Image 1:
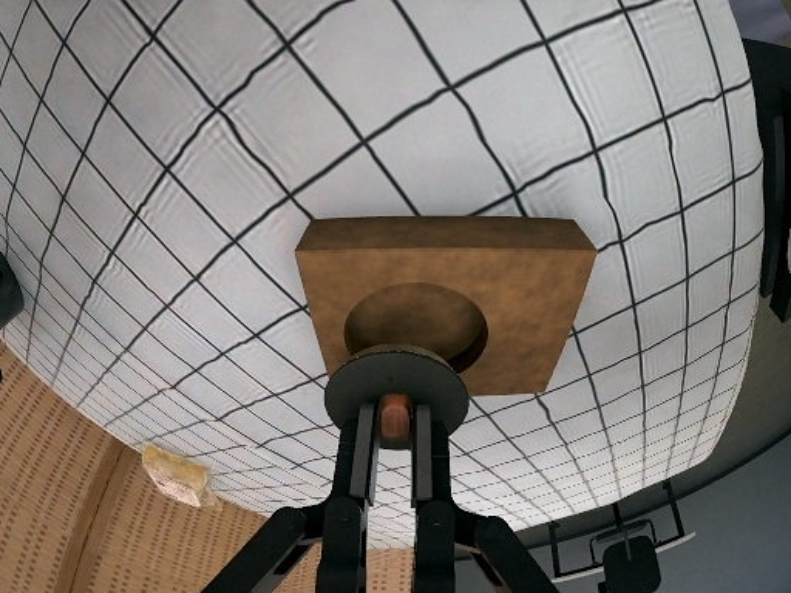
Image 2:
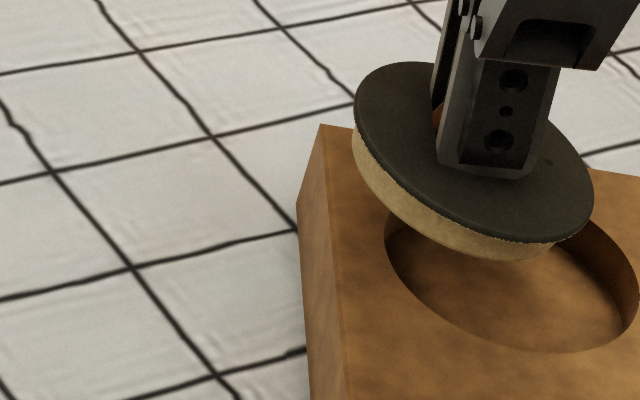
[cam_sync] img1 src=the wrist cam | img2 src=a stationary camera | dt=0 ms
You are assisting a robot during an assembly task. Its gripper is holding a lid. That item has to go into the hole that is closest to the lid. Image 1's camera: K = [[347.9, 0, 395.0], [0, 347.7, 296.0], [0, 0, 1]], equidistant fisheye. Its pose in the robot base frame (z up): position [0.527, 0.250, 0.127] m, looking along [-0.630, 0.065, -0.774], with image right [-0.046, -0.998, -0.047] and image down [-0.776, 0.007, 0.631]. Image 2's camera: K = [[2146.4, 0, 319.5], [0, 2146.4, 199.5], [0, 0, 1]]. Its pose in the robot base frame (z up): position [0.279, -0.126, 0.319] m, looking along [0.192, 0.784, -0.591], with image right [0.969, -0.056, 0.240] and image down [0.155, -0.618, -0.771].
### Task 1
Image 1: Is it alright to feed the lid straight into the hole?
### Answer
Not yet. Tilt the lid's rear end 10 degrees away from the camera, pivoting on its leading end. Move the lid 7 mm right and 17 mm toward the camera. Then push it straight in.
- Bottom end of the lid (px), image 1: [397, 390]
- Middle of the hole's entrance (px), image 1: [415, 340]
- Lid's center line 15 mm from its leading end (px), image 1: [395, 416]
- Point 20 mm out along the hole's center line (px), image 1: [415, 378]
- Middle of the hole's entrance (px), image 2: [512, 261]
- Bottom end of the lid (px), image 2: [455, 182]
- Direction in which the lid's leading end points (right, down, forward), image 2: [-0.40, 0.73, 0.56]
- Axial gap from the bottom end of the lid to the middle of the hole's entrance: 14 mm
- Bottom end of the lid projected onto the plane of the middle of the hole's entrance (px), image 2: [439, 228]
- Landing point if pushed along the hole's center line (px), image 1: [398, 365]
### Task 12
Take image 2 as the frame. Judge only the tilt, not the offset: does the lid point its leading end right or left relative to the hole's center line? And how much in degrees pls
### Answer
9 degrees left
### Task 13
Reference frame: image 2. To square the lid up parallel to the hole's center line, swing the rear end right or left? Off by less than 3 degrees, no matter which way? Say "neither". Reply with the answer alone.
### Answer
Left
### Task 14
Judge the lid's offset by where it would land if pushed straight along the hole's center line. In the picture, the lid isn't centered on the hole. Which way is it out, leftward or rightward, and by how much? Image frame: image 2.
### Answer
Leftward, 19 mm
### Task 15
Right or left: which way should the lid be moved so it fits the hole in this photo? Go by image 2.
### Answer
right
